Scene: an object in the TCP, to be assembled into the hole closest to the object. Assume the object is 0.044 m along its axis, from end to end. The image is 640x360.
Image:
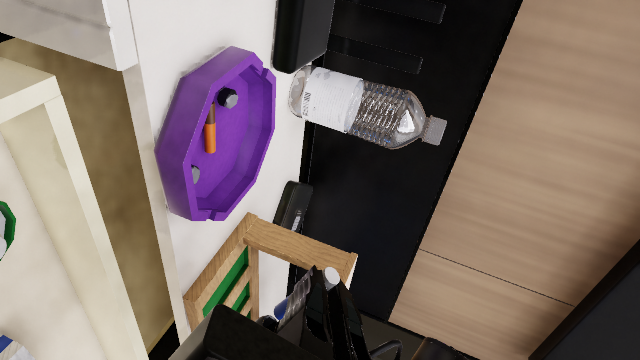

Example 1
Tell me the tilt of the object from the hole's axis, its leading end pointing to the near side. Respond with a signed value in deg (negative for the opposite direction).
-9
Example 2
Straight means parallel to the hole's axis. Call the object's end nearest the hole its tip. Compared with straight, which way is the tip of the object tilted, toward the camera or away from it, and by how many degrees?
Away from the camera, 9°
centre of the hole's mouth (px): (271,326)
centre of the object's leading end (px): (279,313)
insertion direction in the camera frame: [-0.69, 0.58, 0.43]
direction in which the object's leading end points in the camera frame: [-0.60, 0.58, 0.56]
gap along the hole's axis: 10 mm
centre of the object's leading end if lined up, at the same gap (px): (283,317)
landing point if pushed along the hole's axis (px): (267,321)
